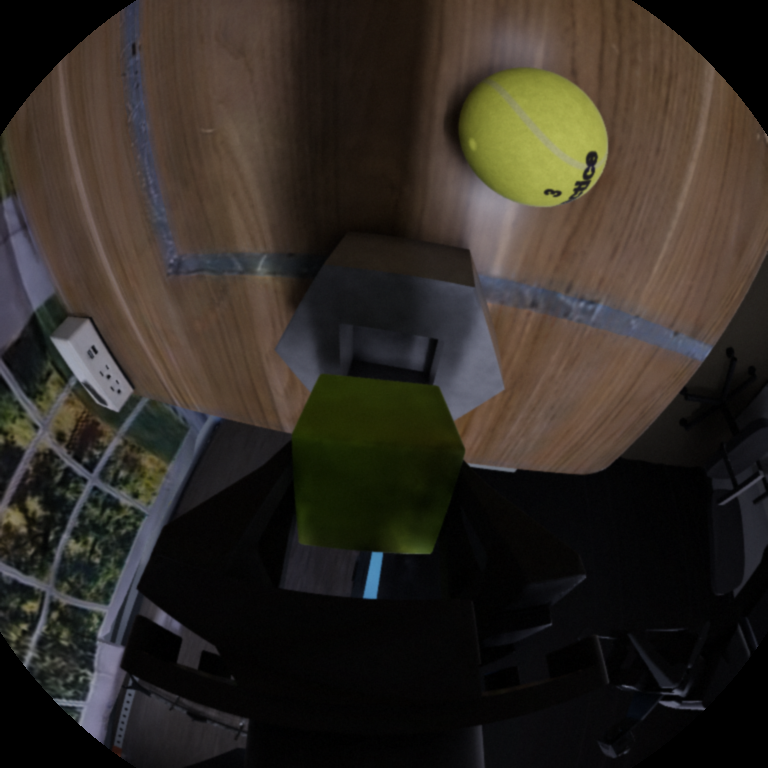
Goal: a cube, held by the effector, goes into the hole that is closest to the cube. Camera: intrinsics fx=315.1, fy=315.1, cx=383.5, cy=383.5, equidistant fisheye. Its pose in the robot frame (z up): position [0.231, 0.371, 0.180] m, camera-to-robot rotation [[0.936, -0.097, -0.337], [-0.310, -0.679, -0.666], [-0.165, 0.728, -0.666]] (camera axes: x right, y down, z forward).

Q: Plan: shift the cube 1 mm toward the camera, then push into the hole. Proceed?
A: Not yet. That move goes the wrong way. Swing the cube's back end 6° left and 26° away from the camera, pivoting on its leading end. Move the cube 1 mm away from the camera. Then guide it straight in.
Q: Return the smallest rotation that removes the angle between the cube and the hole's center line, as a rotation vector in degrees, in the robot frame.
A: [21, -17, 0]
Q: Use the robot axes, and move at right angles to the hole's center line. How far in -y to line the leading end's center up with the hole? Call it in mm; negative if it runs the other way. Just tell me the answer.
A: +1
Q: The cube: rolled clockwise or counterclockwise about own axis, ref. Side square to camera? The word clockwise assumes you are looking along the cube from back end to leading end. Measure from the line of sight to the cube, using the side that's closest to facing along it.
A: Clockwise
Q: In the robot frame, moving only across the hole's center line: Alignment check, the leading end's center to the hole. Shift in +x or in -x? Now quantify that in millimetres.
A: -x, 1 mm
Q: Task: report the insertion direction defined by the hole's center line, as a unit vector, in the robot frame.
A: [0.00, 0.00, -1.00]
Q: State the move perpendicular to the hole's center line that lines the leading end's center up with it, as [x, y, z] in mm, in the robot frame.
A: [-0.7, -0.8, 0.0]
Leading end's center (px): x=373, y=430
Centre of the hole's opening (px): x=387, y=369
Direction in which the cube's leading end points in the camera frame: [-0.01, -0.39, 0.92]
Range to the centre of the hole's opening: 18.8 cm
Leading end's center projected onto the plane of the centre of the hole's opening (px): x=387, y=368
